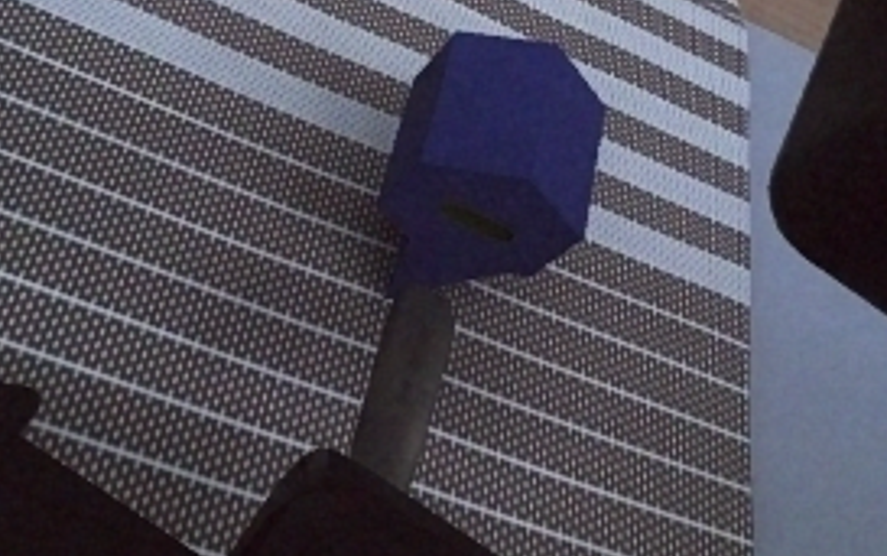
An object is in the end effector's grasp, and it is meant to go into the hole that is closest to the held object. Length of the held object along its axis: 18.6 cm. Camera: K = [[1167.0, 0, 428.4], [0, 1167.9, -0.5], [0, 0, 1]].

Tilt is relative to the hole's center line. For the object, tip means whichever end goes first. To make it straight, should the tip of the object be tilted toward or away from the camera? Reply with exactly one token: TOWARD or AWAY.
TOWARD

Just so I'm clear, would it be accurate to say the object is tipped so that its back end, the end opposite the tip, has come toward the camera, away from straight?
Yes

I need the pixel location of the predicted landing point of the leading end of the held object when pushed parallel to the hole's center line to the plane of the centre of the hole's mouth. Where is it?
(450, 215)

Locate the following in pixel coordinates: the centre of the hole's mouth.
(477, 222)

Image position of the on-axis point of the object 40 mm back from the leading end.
(391, 425)

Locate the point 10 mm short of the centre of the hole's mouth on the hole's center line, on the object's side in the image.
(468, 265)

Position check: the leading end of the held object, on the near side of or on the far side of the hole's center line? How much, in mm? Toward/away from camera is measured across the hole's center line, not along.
0.0 mm

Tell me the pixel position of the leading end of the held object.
(430, 292)

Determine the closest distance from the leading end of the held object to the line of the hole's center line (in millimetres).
5.9 mm
